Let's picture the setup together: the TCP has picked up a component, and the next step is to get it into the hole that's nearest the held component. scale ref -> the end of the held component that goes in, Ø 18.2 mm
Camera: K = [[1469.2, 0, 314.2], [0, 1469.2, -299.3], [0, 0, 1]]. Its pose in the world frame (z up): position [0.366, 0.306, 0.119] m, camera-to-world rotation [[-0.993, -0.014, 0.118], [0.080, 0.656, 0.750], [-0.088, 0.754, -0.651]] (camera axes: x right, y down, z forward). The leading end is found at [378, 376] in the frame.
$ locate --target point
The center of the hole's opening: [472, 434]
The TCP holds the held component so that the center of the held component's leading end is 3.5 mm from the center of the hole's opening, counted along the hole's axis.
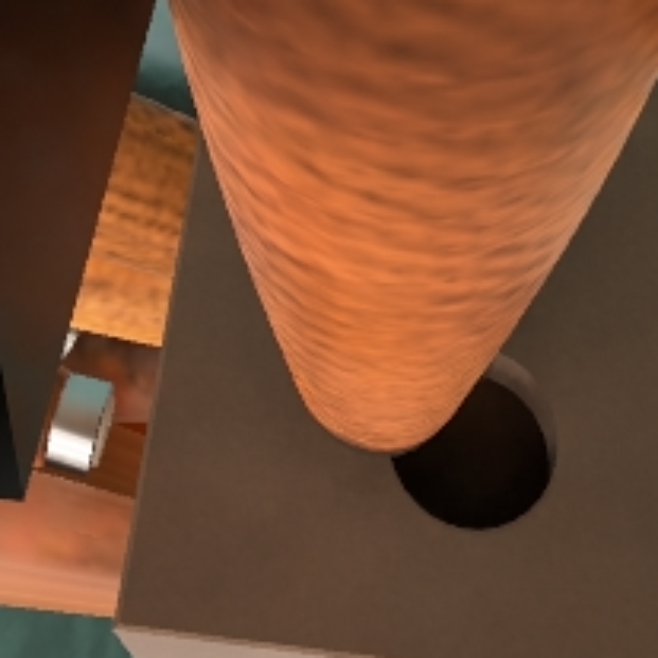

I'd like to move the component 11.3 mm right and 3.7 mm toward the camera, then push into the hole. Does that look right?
No. Tilt the component's tail end 4° away from the camera, pivoting on its leading end. Then make that move, and guide it straight in.

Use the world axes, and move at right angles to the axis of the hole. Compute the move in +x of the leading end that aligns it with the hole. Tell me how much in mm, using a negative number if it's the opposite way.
-11.0

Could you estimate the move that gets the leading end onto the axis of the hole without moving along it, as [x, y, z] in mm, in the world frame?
[-11.0, 0.6, 4.4]

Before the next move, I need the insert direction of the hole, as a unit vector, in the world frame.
[0.05, 1.00, 0.00]

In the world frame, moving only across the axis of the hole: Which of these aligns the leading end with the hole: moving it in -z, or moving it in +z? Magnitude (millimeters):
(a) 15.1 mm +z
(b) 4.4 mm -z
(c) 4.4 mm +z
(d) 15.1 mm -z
c
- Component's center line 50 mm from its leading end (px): [392, 246]
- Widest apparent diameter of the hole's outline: 186 px
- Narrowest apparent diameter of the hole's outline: 168 px
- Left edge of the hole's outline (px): [387, 420]
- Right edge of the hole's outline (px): [557, 448]
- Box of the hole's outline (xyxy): [387, 346, 557, 529]
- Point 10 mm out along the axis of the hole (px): [476, 409]
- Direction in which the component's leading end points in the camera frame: [0.01, 0.60, 0.80]
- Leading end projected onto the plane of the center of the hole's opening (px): [378, 385]
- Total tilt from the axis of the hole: 4°
